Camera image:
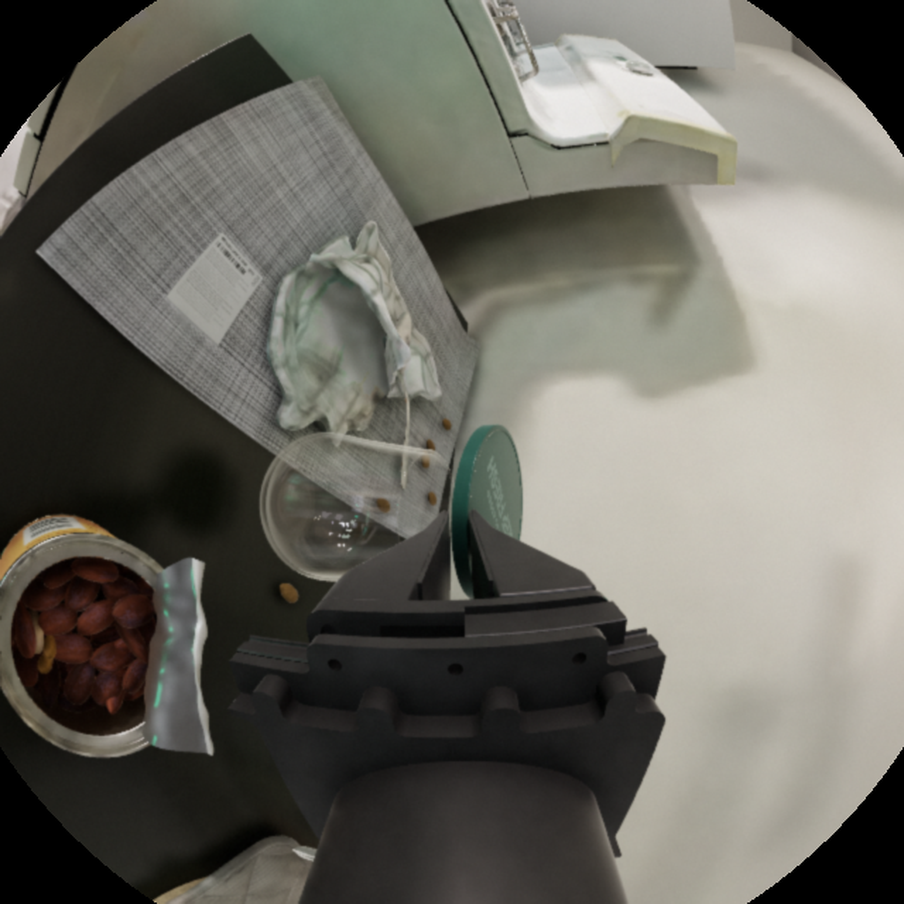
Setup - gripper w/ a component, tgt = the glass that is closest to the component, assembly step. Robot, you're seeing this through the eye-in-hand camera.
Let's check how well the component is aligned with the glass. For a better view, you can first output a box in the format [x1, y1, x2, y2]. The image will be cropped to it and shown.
[300, 360, 570, 630]
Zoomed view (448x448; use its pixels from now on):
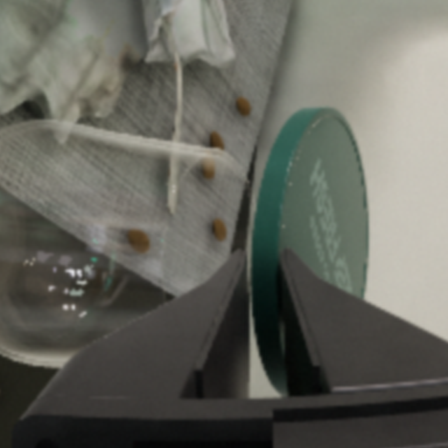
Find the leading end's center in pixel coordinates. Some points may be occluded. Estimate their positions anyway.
(311, 254)
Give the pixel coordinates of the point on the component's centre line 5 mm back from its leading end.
(327, 255)
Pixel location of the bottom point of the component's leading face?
(302, 397)
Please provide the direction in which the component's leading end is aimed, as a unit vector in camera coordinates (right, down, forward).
[-0.91, 0.01, 0.42]
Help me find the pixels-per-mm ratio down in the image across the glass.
3.1
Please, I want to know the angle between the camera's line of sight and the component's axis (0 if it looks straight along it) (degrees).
71 degrees
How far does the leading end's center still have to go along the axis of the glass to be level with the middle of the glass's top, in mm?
31.4 mm
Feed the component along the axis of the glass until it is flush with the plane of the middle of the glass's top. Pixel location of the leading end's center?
(218, 250)
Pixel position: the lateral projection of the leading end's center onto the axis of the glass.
(311, 263)
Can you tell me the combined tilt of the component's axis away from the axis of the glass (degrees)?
1 degree
